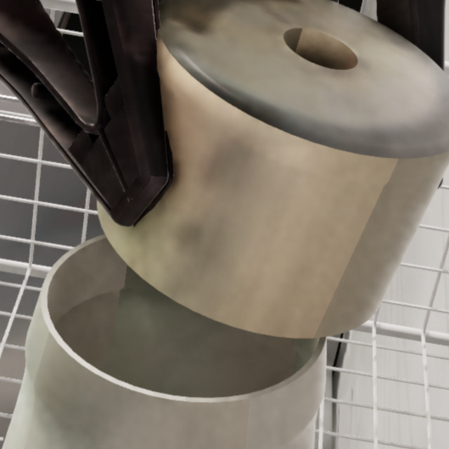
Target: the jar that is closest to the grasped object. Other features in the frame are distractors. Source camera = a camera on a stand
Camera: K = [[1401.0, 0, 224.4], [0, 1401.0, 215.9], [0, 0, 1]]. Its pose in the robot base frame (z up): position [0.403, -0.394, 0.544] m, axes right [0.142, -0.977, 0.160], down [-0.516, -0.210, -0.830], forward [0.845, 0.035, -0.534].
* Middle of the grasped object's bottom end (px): [243, 237]
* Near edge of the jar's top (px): [165, 398]
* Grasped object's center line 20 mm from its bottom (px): [284, 137]
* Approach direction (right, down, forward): [-0.16, 0.83, 0.53]
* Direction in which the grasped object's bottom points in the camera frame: [-0.32, 0.80, 0.51]
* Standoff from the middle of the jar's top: 6.5 mm
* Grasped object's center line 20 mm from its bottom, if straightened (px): [264, 132]
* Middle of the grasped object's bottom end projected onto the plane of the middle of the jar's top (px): [236, 269]
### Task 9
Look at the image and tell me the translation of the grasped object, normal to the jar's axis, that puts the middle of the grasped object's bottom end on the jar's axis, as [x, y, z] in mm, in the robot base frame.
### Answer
[-13.0, 6.5, 0.0]
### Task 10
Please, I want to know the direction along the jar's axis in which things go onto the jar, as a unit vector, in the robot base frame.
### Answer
[0.00, 0.00, -1.00]
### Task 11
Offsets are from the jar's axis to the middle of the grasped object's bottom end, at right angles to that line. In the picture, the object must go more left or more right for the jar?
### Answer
More left
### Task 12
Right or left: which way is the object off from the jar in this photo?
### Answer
It's off to the right.
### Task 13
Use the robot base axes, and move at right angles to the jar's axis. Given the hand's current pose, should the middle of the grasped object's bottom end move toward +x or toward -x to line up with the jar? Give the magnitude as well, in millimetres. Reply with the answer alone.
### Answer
13.0 mm -x
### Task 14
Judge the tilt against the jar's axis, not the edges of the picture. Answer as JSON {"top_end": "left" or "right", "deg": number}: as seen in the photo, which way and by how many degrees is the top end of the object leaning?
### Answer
{"top_end": "right", "deg": 9}
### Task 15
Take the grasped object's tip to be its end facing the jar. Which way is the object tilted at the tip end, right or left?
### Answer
Left
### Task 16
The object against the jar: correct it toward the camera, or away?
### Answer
toward the camera
